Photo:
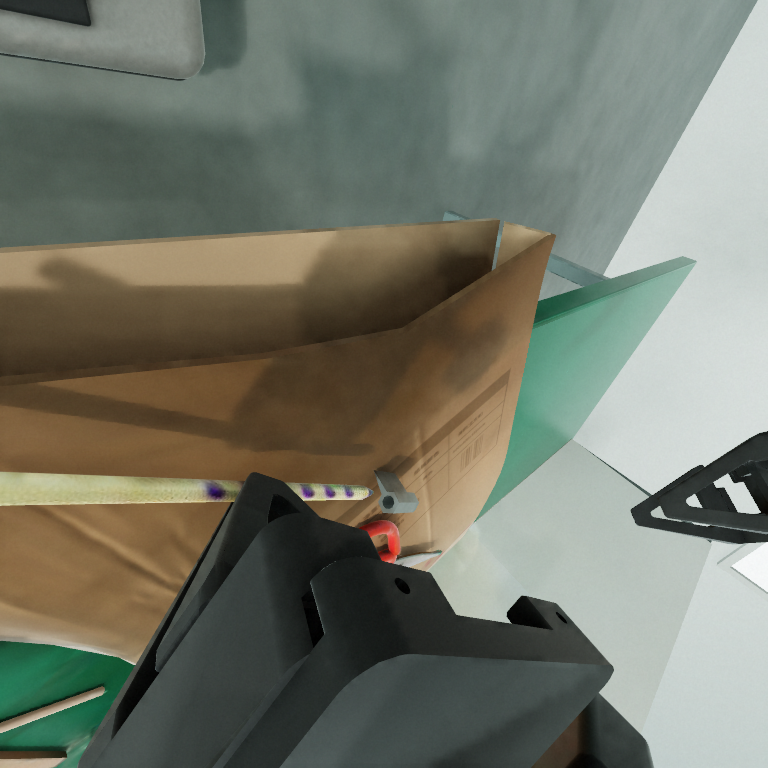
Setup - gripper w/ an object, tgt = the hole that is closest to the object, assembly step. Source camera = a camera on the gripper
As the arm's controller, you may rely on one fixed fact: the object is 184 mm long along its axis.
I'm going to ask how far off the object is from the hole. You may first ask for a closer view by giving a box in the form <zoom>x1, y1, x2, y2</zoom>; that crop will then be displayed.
<zoom>330, 440, 430, 540</zoom>
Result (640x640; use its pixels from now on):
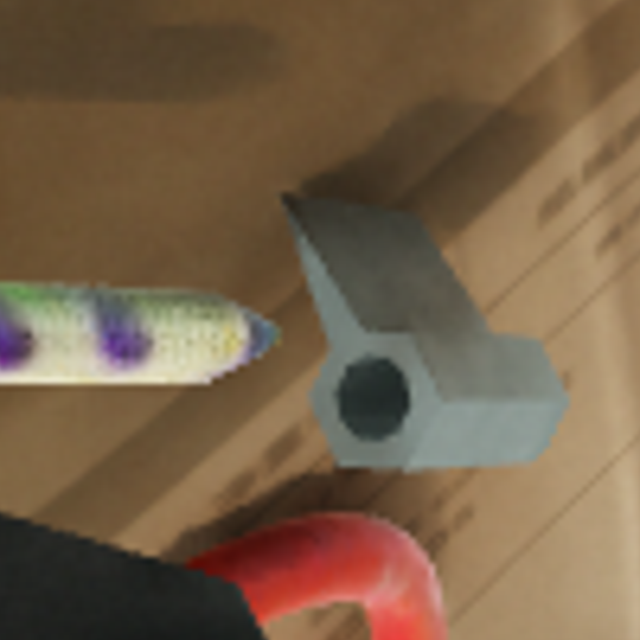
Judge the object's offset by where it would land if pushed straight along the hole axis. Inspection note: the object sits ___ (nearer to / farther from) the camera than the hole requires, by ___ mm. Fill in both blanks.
Nearer to, 4.4 mm
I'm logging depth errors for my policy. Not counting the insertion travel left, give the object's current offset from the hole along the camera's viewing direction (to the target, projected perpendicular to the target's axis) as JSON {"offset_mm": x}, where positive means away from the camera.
{"offset_mm": -4.4}
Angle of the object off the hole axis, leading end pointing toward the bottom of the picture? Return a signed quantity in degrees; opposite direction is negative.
-0.9
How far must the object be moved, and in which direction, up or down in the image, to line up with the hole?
5.2 mm down
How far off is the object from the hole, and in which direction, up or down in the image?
5.2 mm up
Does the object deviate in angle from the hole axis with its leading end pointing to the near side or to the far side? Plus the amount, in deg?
Near side, 3.3 degrees
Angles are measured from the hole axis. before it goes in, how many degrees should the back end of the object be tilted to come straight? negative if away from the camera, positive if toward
+3.3°
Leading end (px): [273, 336]
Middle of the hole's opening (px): [373, 398]
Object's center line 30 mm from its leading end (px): [64, 333]
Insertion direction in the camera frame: [0.46, 0.27, 0.85]
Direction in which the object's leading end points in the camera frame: [0.51, 0.24, 0.83]
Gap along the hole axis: 2.83 cm
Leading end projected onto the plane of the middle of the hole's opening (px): [415, 342]
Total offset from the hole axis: 0.68 cm
